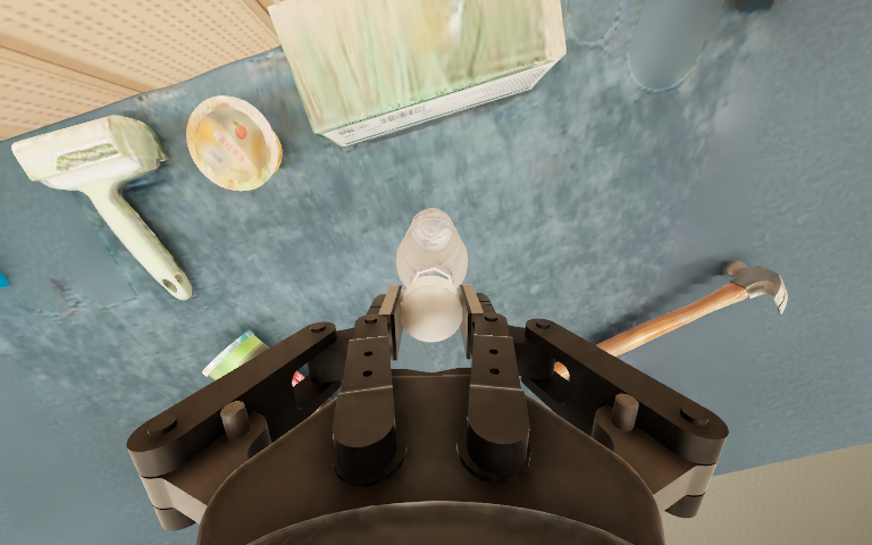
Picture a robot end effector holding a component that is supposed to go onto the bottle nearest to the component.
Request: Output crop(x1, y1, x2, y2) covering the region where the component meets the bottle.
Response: crop(380, 220, 500, 340)
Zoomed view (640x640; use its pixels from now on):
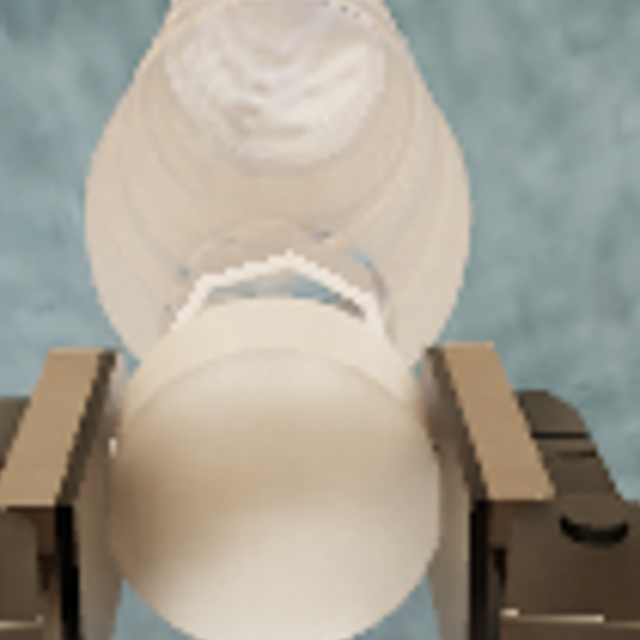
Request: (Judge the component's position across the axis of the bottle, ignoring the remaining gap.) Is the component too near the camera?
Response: No
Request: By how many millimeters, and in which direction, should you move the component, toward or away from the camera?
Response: 4 mm toward the camera
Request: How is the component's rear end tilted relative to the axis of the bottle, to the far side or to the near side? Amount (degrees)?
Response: Far side, 3 deg
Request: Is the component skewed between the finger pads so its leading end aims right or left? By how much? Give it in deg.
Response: 0 deg
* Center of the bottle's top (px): [277, 370]
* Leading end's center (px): [273, 444]
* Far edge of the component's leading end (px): [272, 582]
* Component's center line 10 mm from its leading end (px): [273, 491]
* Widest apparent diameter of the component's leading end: 314 px
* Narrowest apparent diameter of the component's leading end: 283 px
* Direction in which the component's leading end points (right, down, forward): [-0.01, -0.33, 0.94]
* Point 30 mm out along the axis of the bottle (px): [277, 488]
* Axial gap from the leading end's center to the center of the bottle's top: 11 mm
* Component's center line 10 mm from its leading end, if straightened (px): [273, 485]
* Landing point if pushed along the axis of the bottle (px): [273, 404]
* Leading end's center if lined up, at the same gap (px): [277, 408]
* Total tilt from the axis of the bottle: 3 deg
